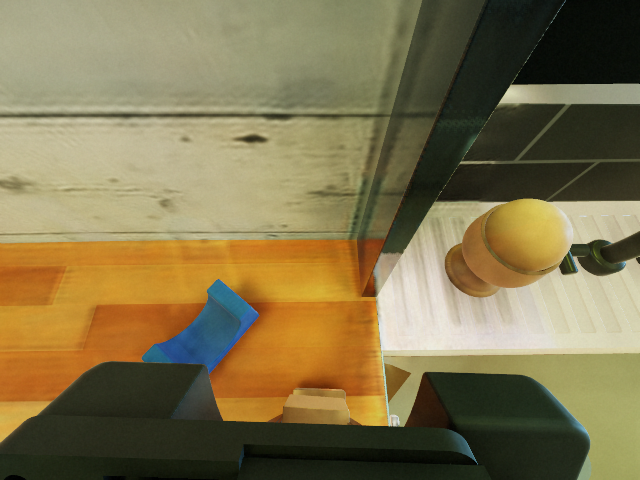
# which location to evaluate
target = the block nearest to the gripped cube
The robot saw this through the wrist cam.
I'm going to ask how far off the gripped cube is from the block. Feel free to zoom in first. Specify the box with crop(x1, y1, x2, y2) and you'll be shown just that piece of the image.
crop(260, 330, 410, 480)
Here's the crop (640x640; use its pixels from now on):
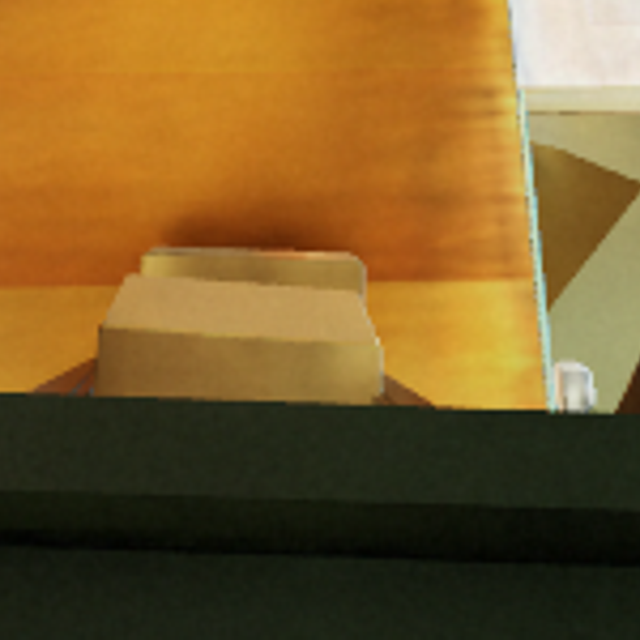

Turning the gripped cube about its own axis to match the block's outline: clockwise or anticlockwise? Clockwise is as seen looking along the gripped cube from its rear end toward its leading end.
Anticlockwise

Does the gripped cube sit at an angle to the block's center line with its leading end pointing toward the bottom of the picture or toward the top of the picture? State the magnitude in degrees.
Hard to tell from this view: probably between 23° up and 6° down. I'd look again from closer, or from another side.

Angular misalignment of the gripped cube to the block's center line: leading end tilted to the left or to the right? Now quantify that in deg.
Unclear from this view: somewhere between 7° left and 22° right. I'd look again from closer, or from another side.

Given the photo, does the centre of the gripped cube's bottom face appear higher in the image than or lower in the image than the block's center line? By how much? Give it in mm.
Lower, 2.2 mm

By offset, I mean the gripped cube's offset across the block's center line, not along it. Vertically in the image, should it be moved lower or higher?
Higher

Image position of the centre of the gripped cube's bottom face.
(233, 415)

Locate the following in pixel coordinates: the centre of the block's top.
(249, 381)

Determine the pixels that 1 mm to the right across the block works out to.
7.6

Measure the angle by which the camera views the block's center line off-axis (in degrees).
8°

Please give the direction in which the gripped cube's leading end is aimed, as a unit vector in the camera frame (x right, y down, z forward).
[-0.01, 0.33, 0.94]

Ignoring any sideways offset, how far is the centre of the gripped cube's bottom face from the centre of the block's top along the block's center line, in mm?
Hard to tell when looking along the axis: roughly 4 to 24 mm. A side view would help.

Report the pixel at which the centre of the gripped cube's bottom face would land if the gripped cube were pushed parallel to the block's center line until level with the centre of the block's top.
(234, 400)
